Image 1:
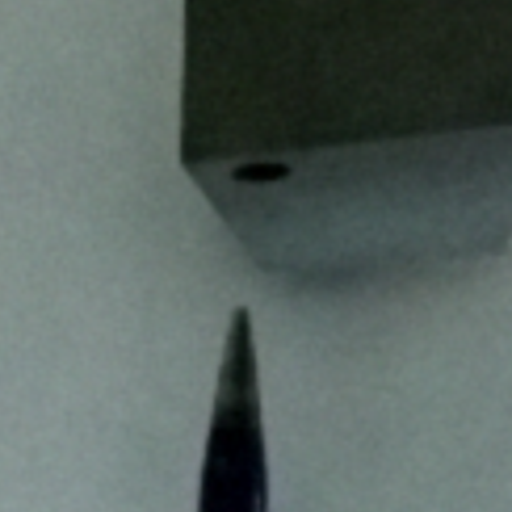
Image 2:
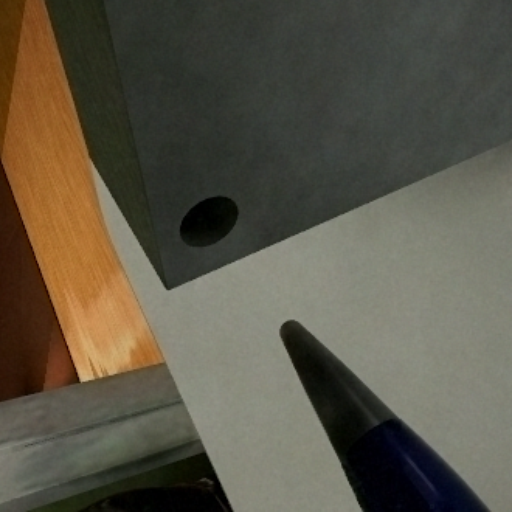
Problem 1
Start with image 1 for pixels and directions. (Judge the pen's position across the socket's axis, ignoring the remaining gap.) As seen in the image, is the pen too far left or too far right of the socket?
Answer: Too far left
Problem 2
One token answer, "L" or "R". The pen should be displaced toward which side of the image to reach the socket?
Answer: R
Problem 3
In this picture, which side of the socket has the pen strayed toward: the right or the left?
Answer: It has strayed toward the left.
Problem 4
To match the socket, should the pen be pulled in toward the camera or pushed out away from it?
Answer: Pulled in
